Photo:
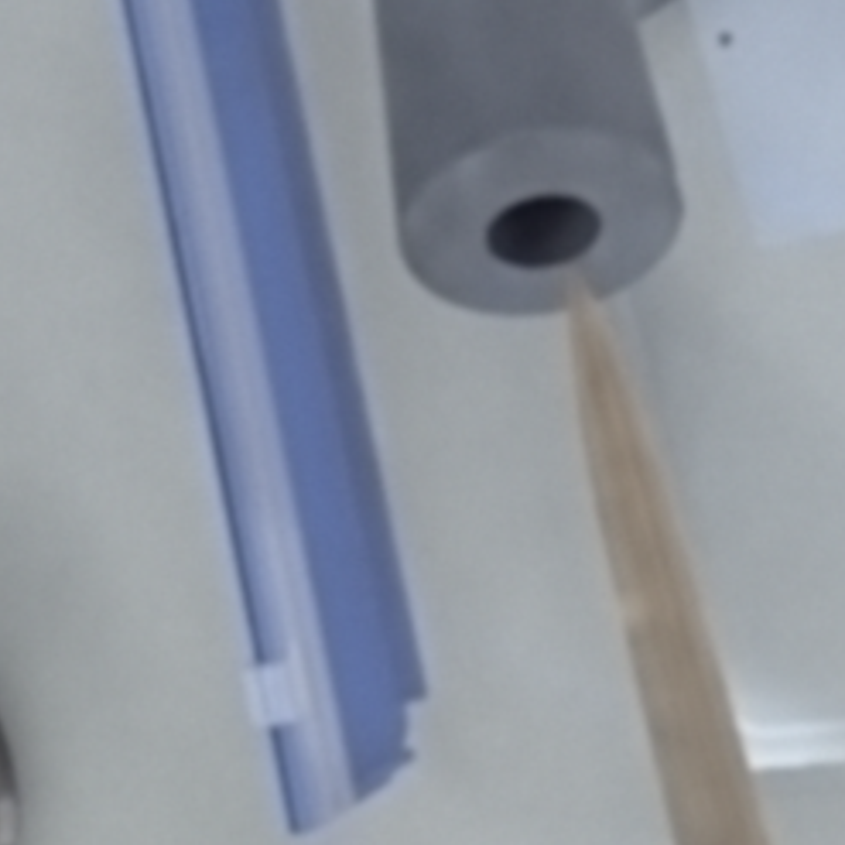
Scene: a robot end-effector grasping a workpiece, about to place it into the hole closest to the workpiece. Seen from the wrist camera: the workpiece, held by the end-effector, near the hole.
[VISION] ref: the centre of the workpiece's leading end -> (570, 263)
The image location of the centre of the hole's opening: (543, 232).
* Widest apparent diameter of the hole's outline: 119 px
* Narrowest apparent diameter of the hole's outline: 74 px
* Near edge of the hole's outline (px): (536, 194)
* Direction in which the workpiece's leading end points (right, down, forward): [-0.17, -0.63, 0.76]
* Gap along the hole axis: 7 mm
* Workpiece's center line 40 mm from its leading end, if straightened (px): (674, 778)
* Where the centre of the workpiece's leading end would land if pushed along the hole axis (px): (556, 195)
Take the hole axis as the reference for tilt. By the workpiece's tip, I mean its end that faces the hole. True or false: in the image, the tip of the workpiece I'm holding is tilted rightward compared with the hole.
False
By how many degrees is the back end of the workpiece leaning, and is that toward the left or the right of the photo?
2.1°, toward the right.
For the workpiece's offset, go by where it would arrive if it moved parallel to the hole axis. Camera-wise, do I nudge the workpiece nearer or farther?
farther
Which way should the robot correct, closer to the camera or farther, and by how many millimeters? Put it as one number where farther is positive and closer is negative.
+4 mm
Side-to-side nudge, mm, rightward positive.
-2 mm
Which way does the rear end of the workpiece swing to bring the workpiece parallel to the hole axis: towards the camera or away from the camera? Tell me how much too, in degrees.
Away, 12.2°
